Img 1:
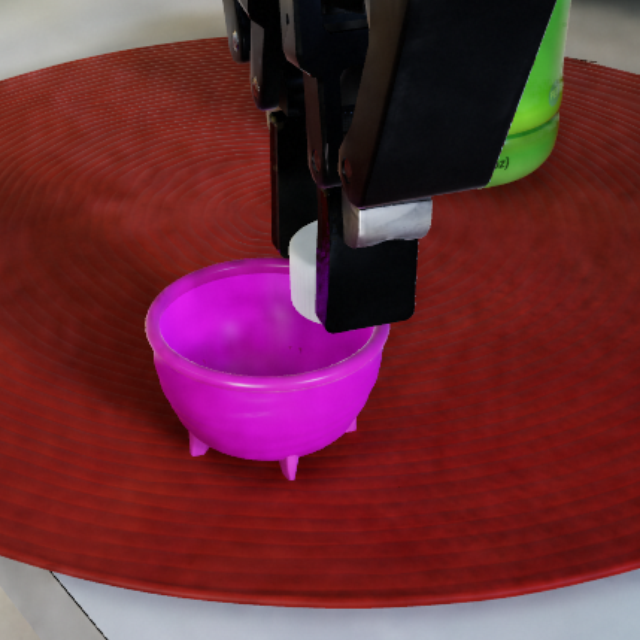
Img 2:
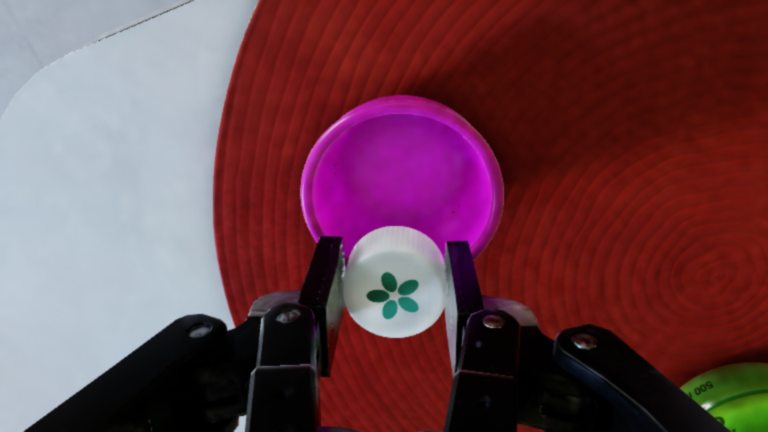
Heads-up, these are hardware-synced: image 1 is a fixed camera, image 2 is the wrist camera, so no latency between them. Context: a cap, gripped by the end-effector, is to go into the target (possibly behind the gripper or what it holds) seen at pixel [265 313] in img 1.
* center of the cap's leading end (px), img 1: (352,297)
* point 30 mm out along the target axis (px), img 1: (265,204)
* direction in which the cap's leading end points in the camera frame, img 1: [0.15, 0.84, 0.52]
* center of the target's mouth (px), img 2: (401,202)
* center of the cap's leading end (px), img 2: (396,268)
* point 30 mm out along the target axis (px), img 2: (398,255)
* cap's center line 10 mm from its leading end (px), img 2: (395,285)
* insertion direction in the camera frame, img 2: [0.05, -0.45, 0.89]
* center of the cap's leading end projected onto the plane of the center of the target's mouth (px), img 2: (396,266)
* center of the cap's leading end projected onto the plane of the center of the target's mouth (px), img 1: (352,302)
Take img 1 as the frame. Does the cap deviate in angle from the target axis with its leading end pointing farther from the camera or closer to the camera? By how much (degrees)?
1° farther
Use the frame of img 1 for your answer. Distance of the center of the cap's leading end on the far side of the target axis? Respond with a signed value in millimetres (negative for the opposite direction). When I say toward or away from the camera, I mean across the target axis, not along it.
5.7
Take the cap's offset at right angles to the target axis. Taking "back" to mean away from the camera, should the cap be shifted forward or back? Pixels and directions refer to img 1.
forward
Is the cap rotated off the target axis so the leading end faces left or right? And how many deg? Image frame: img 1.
3° right
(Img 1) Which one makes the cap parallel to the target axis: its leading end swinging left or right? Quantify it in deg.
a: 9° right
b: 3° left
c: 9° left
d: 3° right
b
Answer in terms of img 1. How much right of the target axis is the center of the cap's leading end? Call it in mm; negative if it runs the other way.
20.9
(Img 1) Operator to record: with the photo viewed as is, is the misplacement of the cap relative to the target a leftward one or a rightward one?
Rightward
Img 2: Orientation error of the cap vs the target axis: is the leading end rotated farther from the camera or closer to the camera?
farther
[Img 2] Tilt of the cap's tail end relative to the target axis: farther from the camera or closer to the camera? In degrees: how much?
3° closer
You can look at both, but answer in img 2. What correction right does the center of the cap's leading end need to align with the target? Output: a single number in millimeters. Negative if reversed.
0.4
